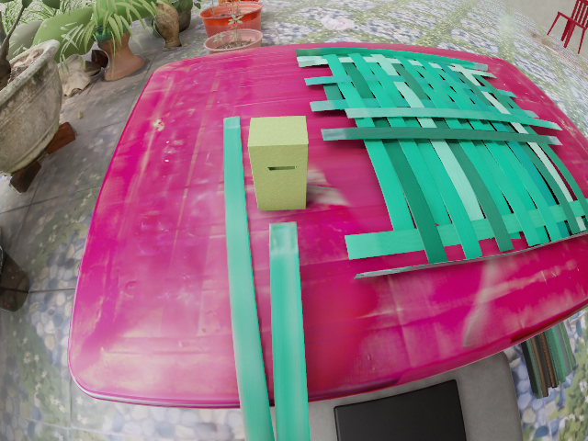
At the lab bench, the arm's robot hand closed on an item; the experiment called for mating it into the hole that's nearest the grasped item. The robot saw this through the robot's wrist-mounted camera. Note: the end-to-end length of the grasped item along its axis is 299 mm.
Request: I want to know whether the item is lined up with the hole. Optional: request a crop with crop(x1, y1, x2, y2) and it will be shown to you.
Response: crop(170, 140, 360, 330)
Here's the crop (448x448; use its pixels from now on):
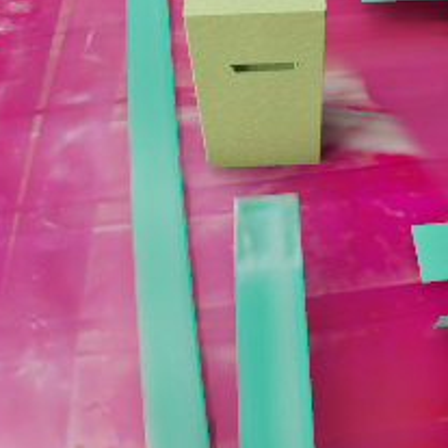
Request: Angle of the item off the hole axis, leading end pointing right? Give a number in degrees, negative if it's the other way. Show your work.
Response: Leading end at [265, 194]
30 mm back along its center line: [269, 310]
If it were straight, that would be at [267, 306]
The difference has a component of 1.8 px right
At about 4.51 px/mm, that's 1.8 / 4.51 = 0.4 mm
Its rear end leans asin(0.4 / 30) = 1° that way, so its leading end points left
Answer: -1
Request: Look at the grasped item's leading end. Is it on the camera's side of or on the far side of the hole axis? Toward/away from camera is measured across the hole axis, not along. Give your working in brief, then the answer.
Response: Leading end at [265, 194], hole at [264, 67]
Gap along the axis ≈ 29.0 mm
Pushed straight in, it lands at [264, 104]
Its miss has a component of 37.0 px away from the camera
Scale that way ≈ 2.62 px/mm
Offset = 37.0 / 2.62 = 14.1 mm
Answer: far side
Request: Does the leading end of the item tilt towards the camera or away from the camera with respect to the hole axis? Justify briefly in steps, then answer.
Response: If it were straight, the item would be seen about 56° from end-on
It's seen about 60° from end-on
Its rear end leans 60 - 56 = 4° away from the camera, so its leading end points towards the camera
Answer: towards
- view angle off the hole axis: 45 degrees
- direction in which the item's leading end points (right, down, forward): [-0.05, -0.86, 0.51]
